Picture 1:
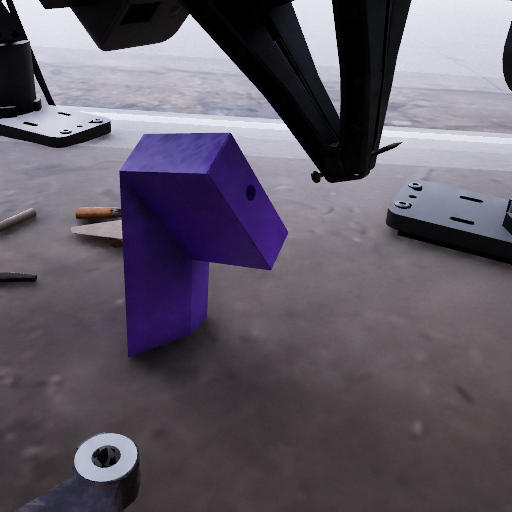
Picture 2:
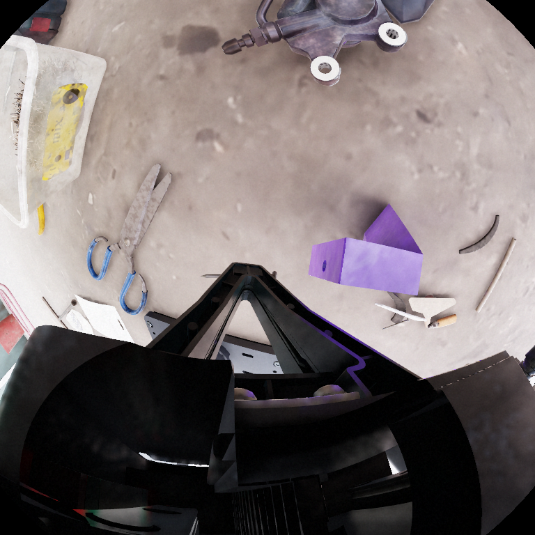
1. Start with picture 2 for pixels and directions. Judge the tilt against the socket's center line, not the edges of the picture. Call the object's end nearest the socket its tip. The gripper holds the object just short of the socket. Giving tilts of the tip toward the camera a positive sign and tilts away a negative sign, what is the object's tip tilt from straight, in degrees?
-21°
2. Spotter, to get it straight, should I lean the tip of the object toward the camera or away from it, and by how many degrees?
Toward the camera, 21°
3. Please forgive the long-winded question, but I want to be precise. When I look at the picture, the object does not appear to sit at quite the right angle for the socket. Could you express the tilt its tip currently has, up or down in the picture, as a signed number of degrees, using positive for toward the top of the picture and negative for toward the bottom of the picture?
+8°
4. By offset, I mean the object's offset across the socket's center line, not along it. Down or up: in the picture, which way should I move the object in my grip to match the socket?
up
